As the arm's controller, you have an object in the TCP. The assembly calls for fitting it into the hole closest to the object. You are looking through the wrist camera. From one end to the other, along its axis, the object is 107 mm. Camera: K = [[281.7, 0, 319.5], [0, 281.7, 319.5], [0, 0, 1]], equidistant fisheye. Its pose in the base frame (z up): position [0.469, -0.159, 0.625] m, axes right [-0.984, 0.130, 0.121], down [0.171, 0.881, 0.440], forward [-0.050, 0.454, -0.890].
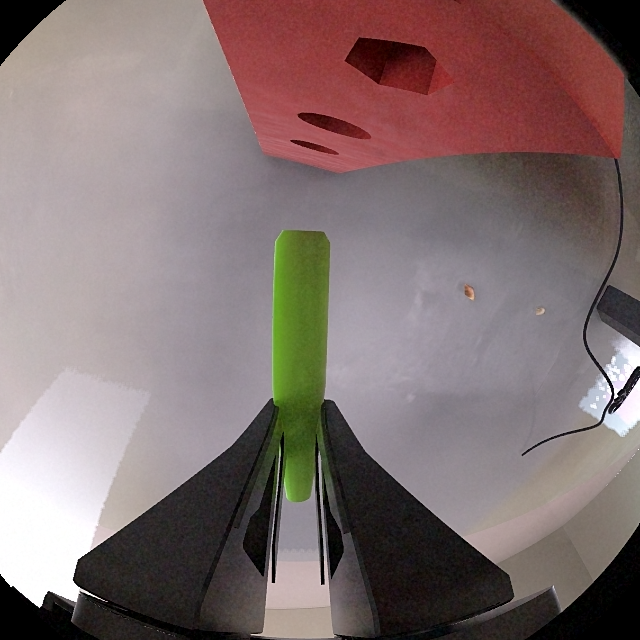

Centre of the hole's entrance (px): [335, 126]
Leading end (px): [303, 230]
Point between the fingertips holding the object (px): [299, 413]
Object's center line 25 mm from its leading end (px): [300, 316]
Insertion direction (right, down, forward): [0.27, -0.88, -0.40]
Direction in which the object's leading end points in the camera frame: [0.04, -0.96, -0.29]
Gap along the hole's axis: 30.6 mm
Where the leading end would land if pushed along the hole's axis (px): [333, 128]
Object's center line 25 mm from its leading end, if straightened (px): [283, 309]
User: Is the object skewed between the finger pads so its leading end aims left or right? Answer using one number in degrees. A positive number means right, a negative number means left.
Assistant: 0.5
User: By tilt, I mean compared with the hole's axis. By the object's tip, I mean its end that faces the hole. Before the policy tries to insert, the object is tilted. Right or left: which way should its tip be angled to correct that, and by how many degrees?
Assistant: Right, 12.6 degrees
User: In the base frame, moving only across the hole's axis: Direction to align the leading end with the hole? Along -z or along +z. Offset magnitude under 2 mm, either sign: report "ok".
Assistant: +z
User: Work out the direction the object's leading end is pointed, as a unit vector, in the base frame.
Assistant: [-0.19, -0.97, -0.16]
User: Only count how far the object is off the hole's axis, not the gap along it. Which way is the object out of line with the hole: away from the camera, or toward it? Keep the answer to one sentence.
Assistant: It is out of line away from the camera.
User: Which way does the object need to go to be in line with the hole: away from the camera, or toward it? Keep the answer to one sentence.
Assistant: It needs to go toward the camera.
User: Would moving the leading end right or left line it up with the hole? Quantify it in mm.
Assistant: 0.4 mm right
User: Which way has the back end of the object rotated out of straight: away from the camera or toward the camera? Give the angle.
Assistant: Toward the camera, 8.2°
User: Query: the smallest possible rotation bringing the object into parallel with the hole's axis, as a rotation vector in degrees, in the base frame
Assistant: [-9, 4, -12]
